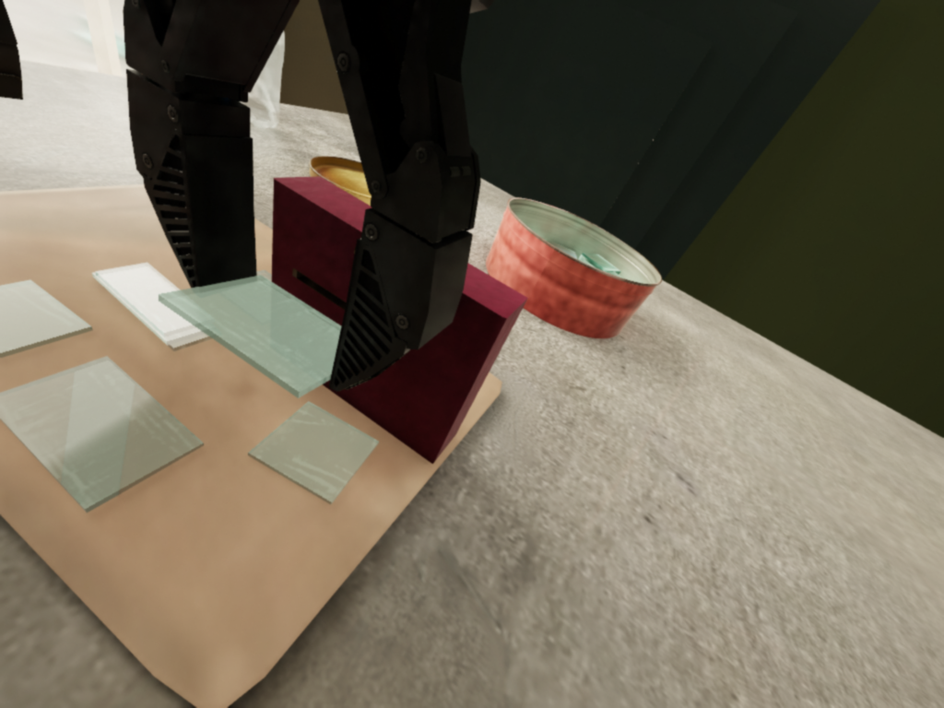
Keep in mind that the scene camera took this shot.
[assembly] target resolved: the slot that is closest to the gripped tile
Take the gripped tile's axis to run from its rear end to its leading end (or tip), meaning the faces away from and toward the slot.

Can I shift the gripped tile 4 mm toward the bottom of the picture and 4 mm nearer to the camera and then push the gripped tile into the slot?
No. That move goes the wrong way. Tilt the gripped tile's rear end 3° toward the bottom of the picture and 5° further from the camera, pivoting on its leading end. Shift the gripped tile 4 mm toward the bottom of the picture and 4 mm further from the camera. Then push it straight in.
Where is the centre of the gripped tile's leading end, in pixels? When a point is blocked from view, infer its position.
[316, 313]
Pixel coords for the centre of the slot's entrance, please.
[347, 307]
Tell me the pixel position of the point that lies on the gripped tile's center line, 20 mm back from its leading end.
[280, 325]
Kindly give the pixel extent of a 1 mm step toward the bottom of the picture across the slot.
1.9
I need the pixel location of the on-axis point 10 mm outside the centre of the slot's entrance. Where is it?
[333, 313]
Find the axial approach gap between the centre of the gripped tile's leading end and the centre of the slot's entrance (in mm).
22
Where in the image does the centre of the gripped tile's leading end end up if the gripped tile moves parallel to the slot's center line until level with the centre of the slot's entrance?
[349, 299]
